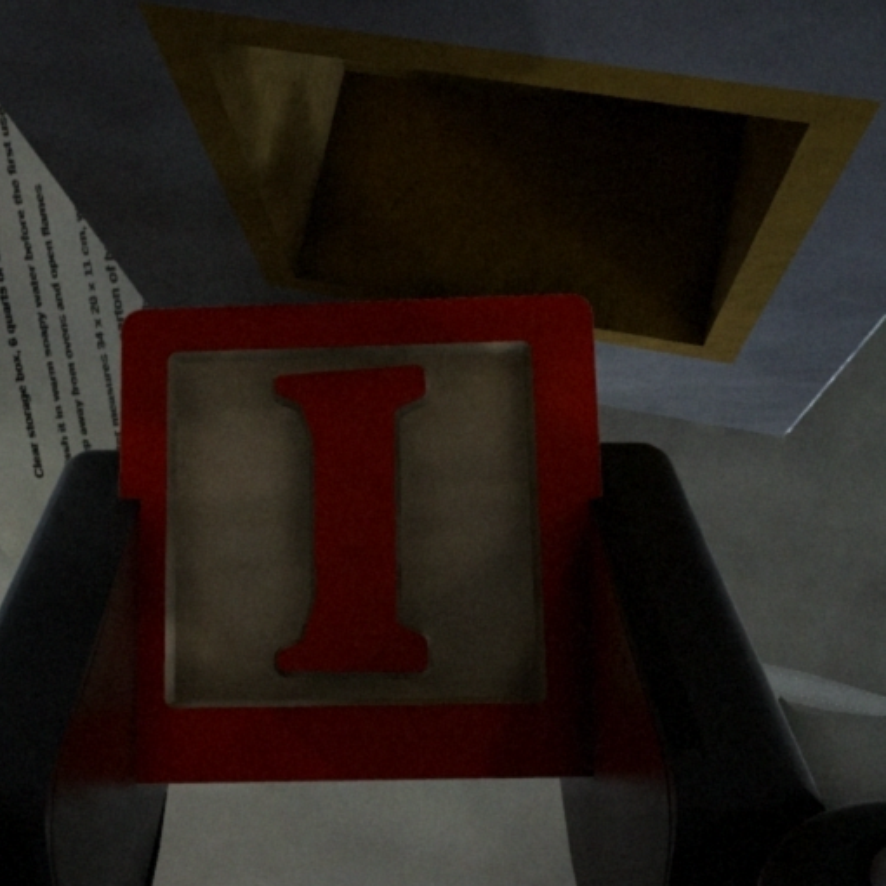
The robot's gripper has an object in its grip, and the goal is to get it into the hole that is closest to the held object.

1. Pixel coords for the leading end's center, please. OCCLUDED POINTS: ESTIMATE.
(361, 374)

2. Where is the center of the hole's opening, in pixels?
(492, 218)

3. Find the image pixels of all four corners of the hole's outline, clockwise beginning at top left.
(197, 38), (810, 123), (703, 346), (293, 277)

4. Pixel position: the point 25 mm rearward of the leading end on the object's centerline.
(369, 713)

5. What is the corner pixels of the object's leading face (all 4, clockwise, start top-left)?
(121, 309), (591, 292), (538, 422), (198, 433)

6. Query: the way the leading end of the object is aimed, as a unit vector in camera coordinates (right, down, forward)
[-0.02, -0.99, 0.16]

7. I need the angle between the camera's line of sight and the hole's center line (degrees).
66°

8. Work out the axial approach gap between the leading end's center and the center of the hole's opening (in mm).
7 mm

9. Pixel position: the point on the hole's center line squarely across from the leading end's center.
(468, 327)

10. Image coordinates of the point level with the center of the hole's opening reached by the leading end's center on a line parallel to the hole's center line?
(383, 282)

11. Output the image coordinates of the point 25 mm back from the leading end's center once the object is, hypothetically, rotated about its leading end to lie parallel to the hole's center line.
(285, 705)

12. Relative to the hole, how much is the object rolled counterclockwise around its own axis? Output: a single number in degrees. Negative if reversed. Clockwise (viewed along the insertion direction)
-4

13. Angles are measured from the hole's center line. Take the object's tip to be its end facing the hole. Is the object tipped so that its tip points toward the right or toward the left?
Its tip points toward the left.

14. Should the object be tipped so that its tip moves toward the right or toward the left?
Its tip should move toward the right.

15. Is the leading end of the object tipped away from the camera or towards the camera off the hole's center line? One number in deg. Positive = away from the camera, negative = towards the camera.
1

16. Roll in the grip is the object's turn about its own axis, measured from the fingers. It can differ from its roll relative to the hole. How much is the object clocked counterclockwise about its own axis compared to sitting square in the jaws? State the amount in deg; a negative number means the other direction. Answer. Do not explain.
1

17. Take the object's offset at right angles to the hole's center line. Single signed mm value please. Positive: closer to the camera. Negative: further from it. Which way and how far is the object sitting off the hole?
-15

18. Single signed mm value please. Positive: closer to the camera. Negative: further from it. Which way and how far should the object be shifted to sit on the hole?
15

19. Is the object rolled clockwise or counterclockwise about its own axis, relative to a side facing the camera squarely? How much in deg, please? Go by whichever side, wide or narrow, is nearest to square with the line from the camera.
counterclockwise, 1°
